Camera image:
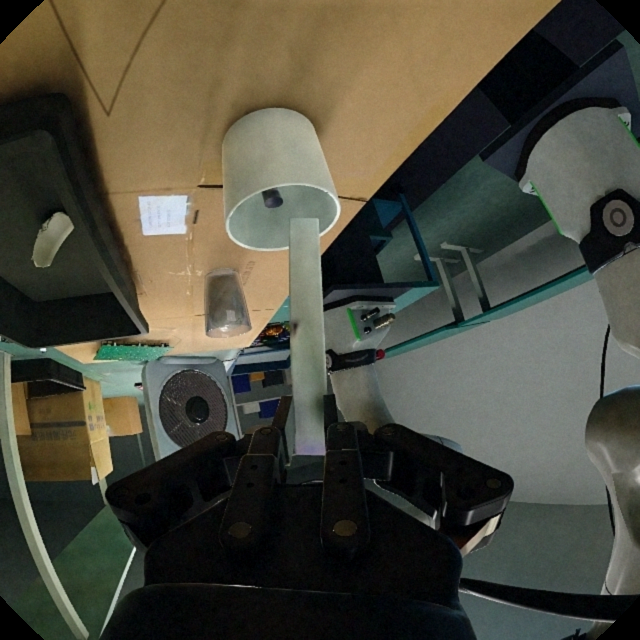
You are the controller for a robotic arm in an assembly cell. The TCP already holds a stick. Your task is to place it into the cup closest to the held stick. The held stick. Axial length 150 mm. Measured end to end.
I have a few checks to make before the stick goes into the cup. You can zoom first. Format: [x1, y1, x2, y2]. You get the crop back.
[190, 80, 420, 310]
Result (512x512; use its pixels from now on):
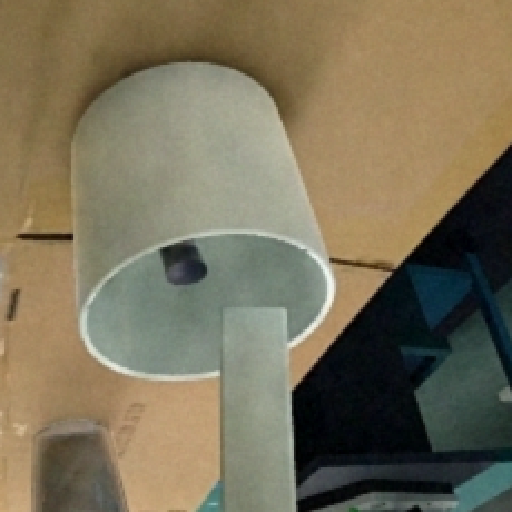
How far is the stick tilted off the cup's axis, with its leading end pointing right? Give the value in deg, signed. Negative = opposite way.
10
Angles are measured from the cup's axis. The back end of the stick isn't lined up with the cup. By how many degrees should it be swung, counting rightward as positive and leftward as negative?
+10°
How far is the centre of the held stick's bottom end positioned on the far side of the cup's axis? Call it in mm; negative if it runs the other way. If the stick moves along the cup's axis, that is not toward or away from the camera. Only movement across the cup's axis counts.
-6.5
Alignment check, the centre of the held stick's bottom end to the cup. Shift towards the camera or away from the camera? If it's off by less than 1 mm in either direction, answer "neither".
away
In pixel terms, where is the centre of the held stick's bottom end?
[252, 309]
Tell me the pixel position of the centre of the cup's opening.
[209, 317]
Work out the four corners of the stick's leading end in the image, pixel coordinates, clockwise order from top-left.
[219, 308], [285, 304], [286, 311], [220, 315]
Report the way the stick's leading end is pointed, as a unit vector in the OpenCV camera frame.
[-0.04, -0.97, 0.24]
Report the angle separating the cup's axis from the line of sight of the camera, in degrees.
56
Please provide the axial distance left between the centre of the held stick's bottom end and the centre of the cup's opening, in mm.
5.1
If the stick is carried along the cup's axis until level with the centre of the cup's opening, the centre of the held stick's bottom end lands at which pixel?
[249, 296]
